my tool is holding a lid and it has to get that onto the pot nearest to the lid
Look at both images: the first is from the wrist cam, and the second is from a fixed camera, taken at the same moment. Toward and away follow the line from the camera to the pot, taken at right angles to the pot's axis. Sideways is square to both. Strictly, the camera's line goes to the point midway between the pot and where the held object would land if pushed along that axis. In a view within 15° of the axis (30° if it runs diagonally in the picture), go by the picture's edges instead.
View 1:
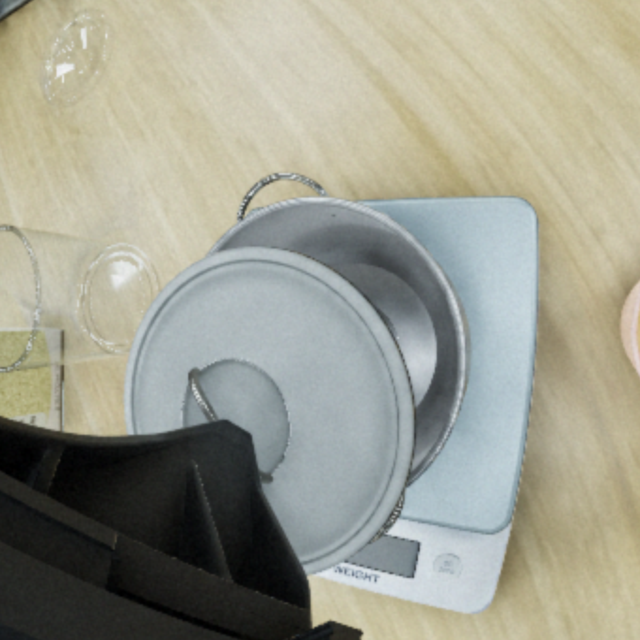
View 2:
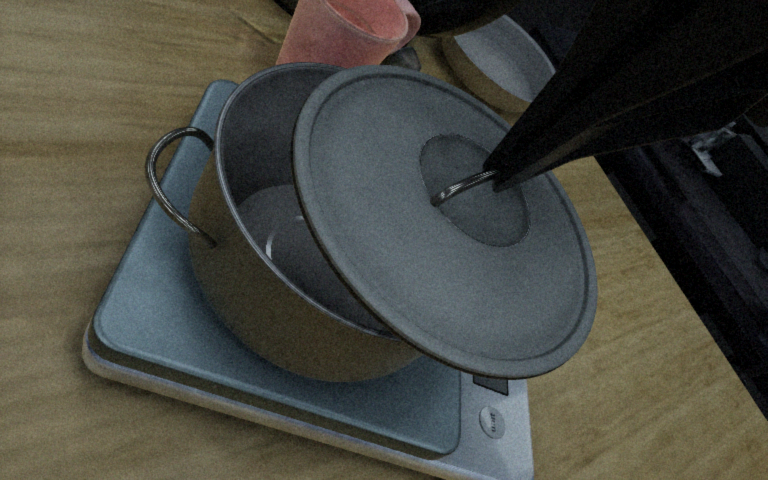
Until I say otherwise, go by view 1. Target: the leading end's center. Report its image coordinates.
(250, 418)

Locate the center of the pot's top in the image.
(302, 359)

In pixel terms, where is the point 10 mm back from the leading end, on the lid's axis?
(234, 422)

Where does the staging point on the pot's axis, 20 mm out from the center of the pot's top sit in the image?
(276, 364)

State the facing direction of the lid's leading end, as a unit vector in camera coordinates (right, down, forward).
[0.63, -0.04, 0.78]

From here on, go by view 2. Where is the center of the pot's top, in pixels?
(382, 186)

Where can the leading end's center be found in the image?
(455, 207)

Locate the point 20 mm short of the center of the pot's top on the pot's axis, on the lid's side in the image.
(412, 151)

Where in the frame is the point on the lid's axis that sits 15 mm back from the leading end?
(483, 182)

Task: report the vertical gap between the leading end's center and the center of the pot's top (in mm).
16.4

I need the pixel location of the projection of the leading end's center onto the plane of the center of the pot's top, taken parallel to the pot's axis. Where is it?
(428, 233)

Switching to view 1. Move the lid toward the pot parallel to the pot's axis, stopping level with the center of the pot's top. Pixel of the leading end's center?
(272, 410)

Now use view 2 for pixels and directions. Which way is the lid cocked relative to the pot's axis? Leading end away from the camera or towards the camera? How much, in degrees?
1° away

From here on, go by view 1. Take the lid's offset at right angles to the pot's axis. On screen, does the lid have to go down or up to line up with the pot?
Up

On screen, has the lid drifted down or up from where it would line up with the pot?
Down

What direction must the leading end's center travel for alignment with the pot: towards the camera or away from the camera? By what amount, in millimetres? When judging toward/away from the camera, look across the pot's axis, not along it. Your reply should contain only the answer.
18.0 mm towards

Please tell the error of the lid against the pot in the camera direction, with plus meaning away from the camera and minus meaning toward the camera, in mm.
+18.0 mm
